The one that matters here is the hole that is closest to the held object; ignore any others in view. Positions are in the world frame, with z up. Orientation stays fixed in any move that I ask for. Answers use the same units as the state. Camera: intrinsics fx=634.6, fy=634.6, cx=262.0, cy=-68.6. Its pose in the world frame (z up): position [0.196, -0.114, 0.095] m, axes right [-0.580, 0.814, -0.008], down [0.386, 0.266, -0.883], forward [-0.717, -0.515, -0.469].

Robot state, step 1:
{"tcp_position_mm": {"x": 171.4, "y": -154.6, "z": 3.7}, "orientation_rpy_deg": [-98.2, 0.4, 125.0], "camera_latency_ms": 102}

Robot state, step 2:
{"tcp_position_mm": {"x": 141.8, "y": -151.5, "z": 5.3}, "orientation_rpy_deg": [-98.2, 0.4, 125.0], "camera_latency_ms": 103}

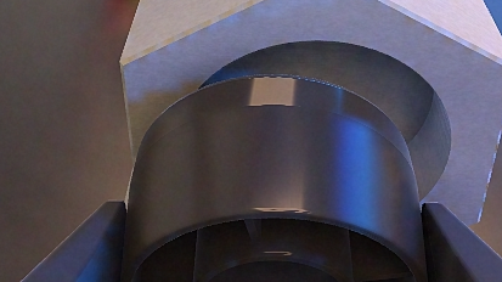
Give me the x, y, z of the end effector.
{"x": 141.8, "y": -151.5, "z": 5.3}
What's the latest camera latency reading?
103 ms
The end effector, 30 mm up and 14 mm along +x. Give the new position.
{"x": 155.8, "y": -151.5, "z": 35.3}
